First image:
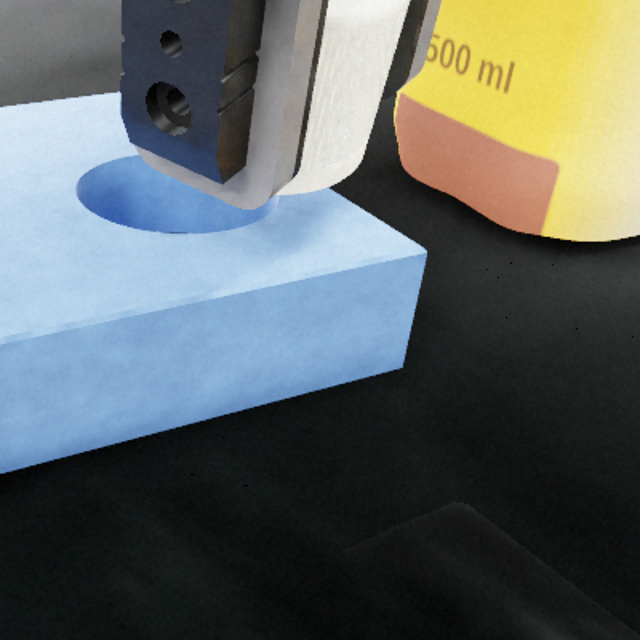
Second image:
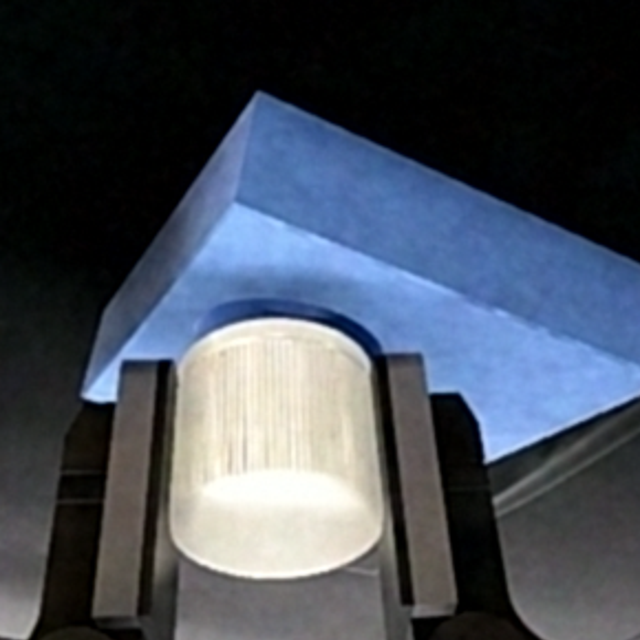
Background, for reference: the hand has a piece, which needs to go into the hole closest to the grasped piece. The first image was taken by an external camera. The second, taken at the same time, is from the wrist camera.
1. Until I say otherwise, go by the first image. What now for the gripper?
Tilt the piece's rear end 4° to the left and 15° away from the viewer, pivoting on its leading end. Shift the piece 12.2 mm to the left and 8.0 mm away from the viewer. Then guide it straight in.
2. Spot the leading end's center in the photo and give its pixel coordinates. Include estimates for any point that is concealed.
[262, 131]
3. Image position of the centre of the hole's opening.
[176, 189]
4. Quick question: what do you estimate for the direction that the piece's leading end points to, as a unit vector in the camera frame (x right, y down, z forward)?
[-0.05, 0.66, 0.75]
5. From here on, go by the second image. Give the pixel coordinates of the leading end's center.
[275, 380]
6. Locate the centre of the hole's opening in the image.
[288, 347]
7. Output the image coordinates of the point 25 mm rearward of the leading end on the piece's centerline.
[278, 531]
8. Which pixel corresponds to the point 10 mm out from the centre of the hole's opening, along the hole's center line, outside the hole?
[279, 401]
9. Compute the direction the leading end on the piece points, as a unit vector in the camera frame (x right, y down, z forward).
[-0.06, -0.78, 0.63]
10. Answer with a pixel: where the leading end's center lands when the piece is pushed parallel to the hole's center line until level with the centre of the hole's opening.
[288, 304]
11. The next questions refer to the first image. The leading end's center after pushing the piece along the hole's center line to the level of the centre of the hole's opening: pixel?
[253, 215]
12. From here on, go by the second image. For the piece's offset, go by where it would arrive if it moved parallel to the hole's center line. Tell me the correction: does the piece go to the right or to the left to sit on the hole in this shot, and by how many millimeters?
To the right, 1.2 millimeters
